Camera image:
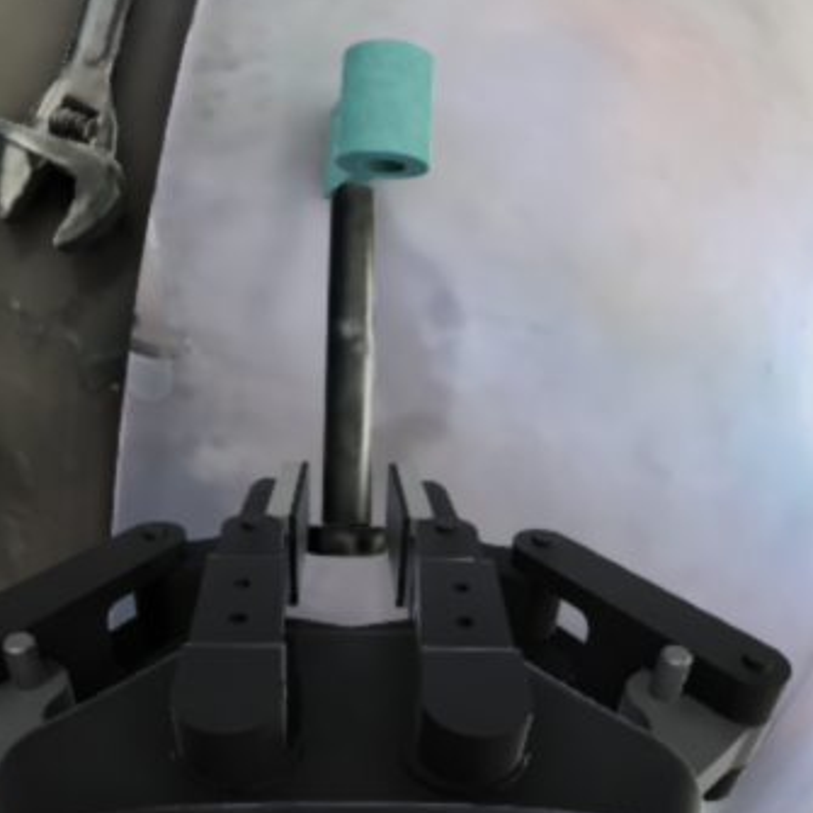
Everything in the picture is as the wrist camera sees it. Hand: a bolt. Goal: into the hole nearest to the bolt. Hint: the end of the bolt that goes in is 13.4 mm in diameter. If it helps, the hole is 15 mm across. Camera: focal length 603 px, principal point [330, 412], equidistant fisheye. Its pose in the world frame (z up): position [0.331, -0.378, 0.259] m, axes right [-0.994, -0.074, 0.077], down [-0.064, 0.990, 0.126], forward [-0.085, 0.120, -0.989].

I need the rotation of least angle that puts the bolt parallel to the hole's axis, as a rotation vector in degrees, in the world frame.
[-16, 0, -1]
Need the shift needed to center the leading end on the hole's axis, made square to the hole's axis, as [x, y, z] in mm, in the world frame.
[-9.2, 0.0, -4.6]
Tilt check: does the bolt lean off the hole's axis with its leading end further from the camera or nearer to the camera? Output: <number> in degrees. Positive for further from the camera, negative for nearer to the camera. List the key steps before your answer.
If it were straight, the bolt would be seen about 76° from end-on
It's seen about 60° from end-on
Its rear end leans 76 - 60 = 16° nearer to the camera, so its leading end points further from the camera
So: +16
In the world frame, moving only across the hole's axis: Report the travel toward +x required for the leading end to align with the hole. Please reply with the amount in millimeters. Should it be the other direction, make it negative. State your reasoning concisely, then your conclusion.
Move to the right ≈ 8.6 mm, along [-0.99, 0.00, 0.12]
Move further from the camera ≈ 5.6 mm, along [-0.12, 0.00, -0.99]
x: 8.6 × -0.99 + 5.6 × -0.12 = -9.2 mm
So: -9.2
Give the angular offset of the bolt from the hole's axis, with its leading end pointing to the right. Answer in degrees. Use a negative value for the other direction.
-3
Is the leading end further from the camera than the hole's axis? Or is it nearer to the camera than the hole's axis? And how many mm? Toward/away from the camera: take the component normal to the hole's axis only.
Unclear from this view: somewhere between 15.0 mm nearer and 3.0 mm nearer. I'd look again from closer, or from another side.
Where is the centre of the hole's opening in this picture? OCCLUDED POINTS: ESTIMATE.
[382, 166]
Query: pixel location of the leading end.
[352, 192]
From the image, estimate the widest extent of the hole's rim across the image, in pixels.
48 px
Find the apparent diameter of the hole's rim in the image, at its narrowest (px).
13 px
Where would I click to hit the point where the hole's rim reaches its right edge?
[406, 168]
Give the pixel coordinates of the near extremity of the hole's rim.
[383, 159]
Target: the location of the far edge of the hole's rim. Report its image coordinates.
[381, 172]
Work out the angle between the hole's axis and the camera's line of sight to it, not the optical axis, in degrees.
73°
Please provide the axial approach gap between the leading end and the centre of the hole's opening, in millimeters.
10.9 mm
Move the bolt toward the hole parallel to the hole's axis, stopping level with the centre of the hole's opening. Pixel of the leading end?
[355, 159]
